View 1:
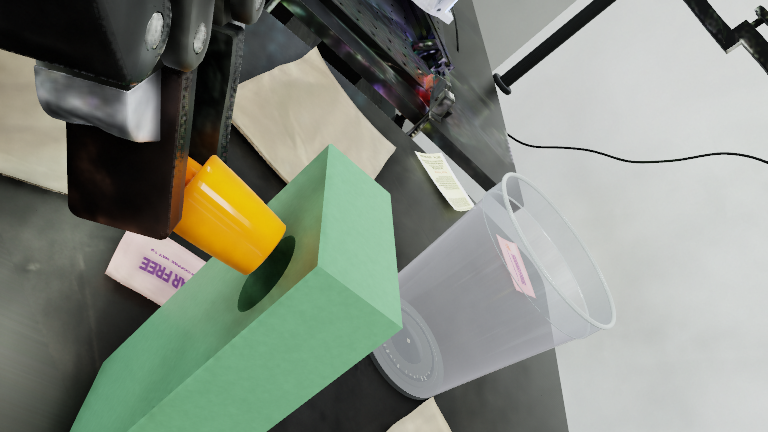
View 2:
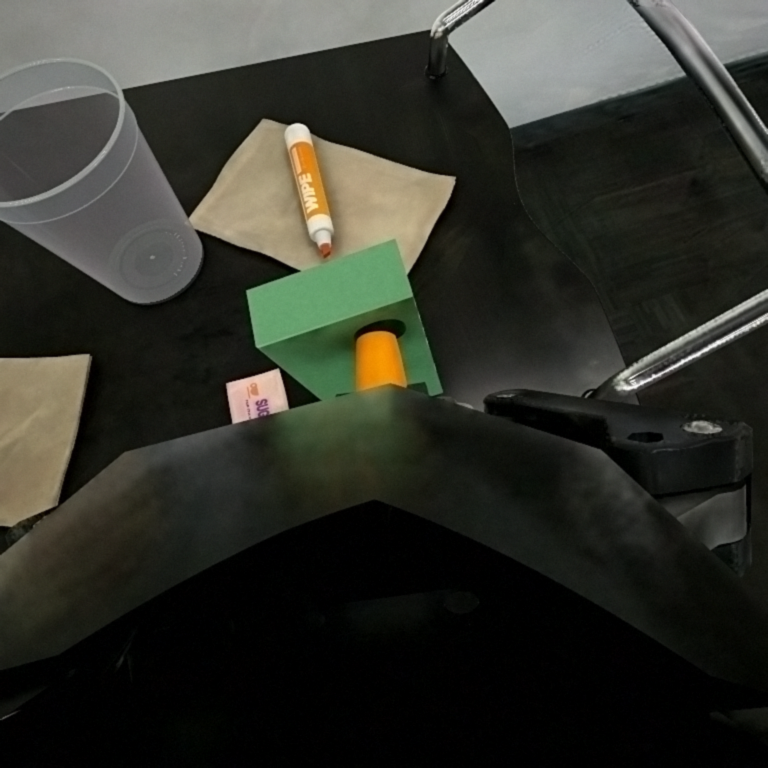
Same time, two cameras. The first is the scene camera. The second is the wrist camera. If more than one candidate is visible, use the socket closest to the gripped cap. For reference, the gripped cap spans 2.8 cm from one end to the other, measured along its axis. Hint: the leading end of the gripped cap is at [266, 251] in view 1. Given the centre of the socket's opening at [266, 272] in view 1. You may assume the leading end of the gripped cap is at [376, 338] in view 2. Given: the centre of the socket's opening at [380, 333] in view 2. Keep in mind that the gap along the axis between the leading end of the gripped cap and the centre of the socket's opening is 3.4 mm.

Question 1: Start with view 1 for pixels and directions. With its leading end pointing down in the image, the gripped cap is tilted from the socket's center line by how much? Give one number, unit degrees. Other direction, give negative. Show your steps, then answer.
Leading end at [266, 251]
20 mm back along its center line: [197, 195]
If it were straight, that would be at [195, 200]
The difference has a component of 5.2 px up in the image
At about 4.53 px/mm, that's 5.2 / 4.53 = 1.1 mm
Its rear end leans asin(1.1 / 20) = 3° that way, so its leading end points down in the image
Answer: 3
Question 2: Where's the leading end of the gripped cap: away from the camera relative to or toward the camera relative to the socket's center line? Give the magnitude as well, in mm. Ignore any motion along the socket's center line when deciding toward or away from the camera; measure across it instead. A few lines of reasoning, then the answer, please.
View 1: leading end at [266, 251], socket at [266, 272]
View 2: leading end at [376, 338], socket at [380, 333]
Let g be the gap along the axis, d the offset away from view 1's camera, and s the offset downward in view 1
s ≈ -4.1 mm
In view 1 it looks 3.0 mm out along the axis: 0.95 g + 0.31 d = 3.0
In view 2 it looks -2.0 mm across the axis (right is positive): -0.78 d + 0.63 s = -2.0
Solving: g = 3.4 mm, d = -0.7 mm
Answer: toward, 0.7 mm
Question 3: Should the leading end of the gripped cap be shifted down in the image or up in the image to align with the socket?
down
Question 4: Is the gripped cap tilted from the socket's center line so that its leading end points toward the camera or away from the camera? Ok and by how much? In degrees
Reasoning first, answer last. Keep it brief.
If it were straight, the gripped cap would be seen about 73° from end-on
It's seen about 81° from end-on
Its rear end leans 81 - 73 = 8° away from the camera, so its leading end points toward the camera
Answer: toward, 8°
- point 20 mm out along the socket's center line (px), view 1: [196, 223]
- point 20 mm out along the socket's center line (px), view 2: [393, 380]
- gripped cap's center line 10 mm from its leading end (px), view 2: [379, 363]
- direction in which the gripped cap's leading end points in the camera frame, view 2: [-0.11, -0.95, 0.30]
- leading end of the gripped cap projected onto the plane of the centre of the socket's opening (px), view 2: [373, 330]
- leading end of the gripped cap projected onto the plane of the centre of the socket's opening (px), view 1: [277, 259]
